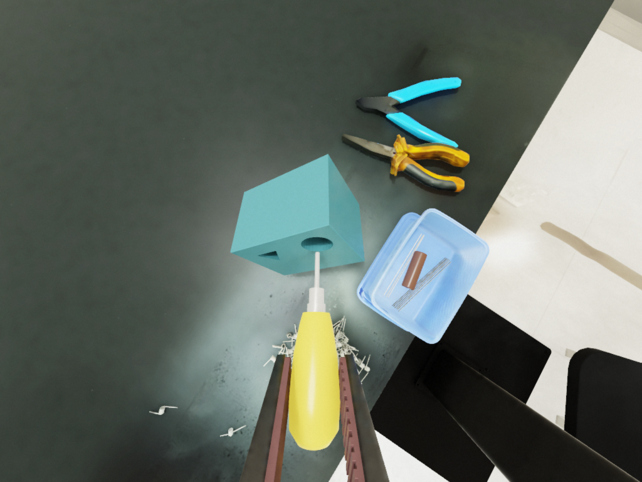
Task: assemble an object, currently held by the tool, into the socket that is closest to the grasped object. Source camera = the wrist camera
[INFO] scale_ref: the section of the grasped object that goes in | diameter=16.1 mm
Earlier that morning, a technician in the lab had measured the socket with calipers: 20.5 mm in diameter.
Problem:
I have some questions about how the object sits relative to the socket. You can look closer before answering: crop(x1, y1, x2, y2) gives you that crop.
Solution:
crop(220, 220, 370, 370)
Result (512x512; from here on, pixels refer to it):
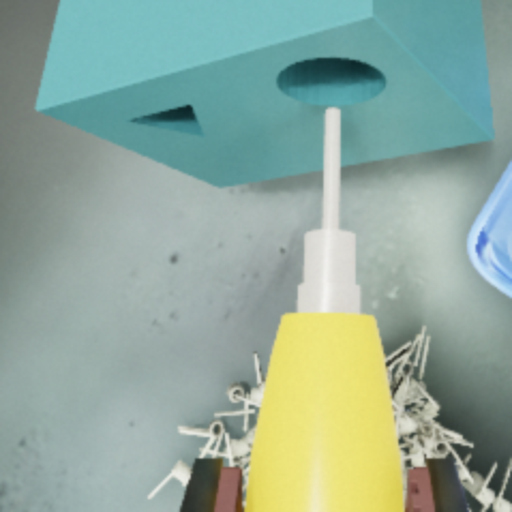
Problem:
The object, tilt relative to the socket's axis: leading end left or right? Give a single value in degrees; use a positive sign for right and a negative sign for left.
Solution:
0
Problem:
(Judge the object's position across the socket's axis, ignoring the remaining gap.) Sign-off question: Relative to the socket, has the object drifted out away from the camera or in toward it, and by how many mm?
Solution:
Out away from the camera, 7.9 mm
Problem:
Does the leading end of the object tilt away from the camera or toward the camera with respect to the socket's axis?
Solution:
Toward
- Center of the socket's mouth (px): (331, 83)
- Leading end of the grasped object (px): (333, 110)
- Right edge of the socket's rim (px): (386, 84)
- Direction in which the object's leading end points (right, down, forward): [0.01, -0.91, 0.41]
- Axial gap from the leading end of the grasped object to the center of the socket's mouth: 2.1 mm
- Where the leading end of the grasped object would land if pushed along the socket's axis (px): (333, 101)
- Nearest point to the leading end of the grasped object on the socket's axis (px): (331, 93)
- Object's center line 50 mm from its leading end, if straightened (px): (329, 393)
